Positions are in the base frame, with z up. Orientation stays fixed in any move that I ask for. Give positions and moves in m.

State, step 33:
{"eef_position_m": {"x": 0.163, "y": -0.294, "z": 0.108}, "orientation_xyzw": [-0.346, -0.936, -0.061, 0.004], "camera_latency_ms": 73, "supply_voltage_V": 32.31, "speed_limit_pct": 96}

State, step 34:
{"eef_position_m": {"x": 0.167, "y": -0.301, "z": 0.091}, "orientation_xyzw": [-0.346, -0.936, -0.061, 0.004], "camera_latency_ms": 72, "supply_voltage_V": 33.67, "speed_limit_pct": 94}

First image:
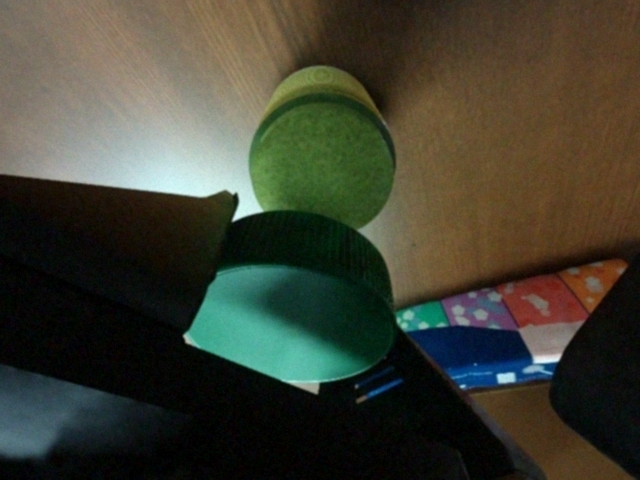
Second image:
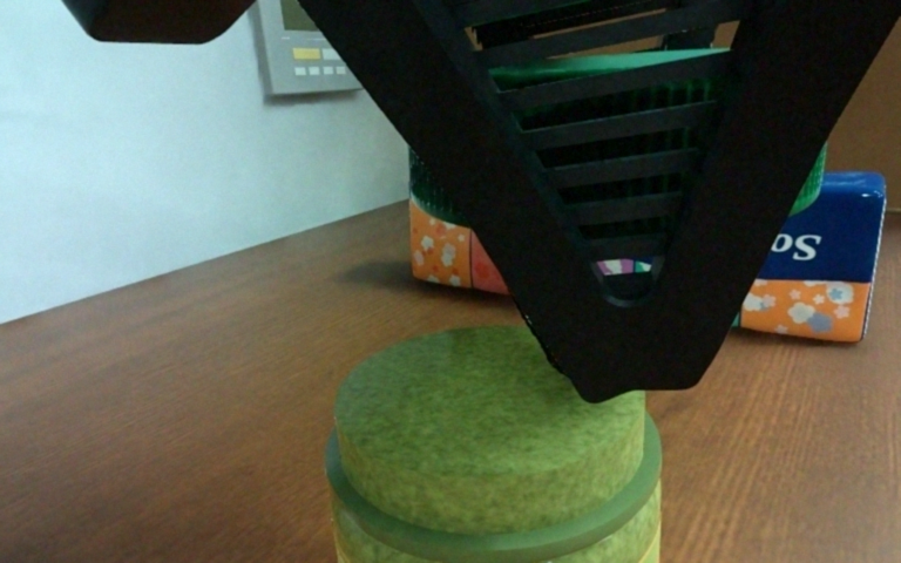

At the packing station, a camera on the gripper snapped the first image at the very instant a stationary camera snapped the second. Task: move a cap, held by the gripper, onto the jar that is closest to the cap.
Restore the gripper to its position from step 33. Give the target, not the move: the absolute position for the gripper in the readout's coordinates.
{"x": 0.163, "y": -0.294, "z": 0.108}

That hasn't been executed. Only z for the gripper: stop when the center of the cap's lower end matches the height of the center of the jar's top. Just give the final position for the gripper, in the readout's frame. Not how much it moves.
{"x": 0.167, "y": -0.301, "z": 0.054}

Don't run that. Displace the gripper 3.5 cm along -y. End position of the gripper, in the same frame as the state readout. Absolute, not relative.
{"x": 0.167, "y": -0.336, "z": 0.091}
